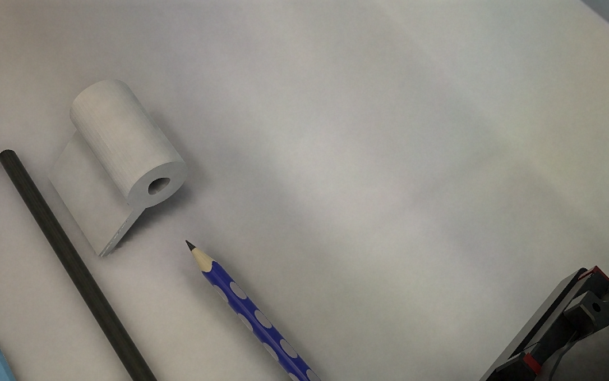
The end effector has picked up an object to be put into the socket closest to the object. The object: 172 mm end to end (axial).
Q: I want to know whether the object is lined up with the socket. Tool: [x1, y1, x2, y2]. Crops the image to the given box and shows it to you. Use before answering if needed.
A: [70, 110, 250, 290]
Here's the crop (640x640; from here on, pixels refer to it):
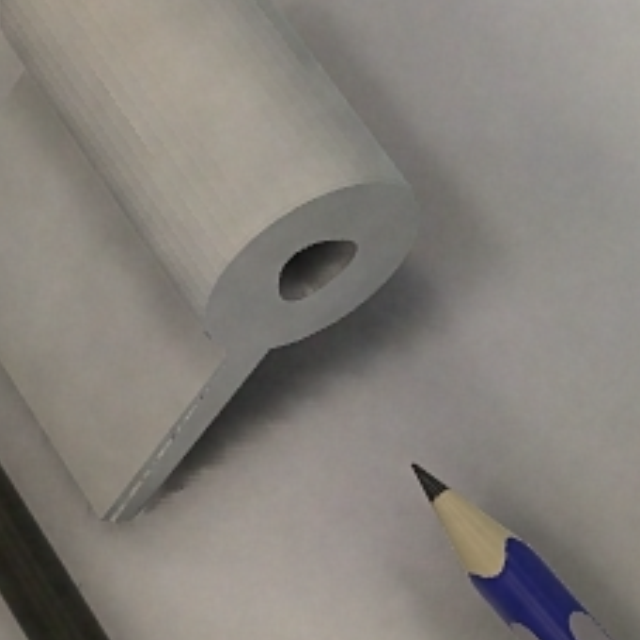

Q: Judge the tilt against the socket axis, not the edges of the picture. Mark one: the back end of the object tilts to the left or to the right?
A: right
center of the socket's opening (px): (315, 268)
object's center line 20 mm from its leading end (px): (534, 605)
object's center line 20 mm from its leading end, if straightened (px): (516, 612)
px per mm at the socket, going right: 9.6
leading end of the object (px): (412, 464)

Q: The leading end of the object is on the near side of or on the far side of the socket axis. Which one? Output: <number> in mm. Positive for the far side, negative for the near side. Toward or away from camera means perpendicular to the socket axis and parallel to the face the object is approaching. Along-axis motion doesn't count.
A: 7.9

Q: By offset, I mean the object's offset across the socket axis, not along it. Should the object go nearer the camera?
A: Yes
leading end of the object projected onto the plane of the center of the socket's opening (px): (308, 315)
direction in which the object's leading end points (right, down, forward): [-0.67, -0.71, 0.24]
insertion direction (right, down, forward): [-0.59, -0.73, 0.35]

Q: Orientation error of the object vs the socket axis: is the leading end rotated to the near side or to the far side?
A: near side
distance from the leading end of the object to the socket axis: 8.6 mm
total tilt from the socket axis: 7.9 degrees
